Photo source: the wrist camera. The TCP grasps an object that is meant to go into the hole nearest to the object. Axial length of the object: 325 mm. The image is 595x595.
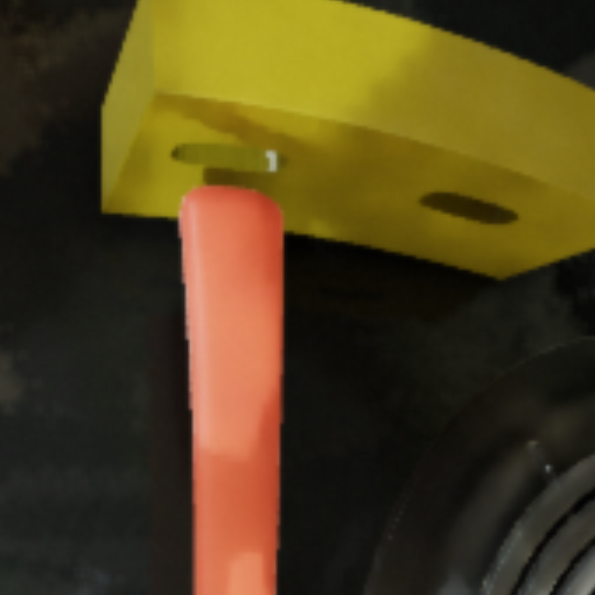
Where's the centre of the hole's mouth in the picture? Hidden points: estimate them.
x=230, y=157

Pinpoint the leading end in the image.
x=230, y=191

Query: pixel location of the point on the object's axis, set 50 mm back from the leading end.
x=236, y=421

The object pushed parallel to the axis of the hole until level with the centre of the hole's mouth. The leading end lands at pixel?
x=229, y=152

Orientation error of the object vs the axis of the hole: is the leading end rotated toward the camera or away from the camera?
away

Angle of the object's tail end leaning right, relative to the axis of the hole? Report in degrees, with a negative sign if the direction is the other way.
+1
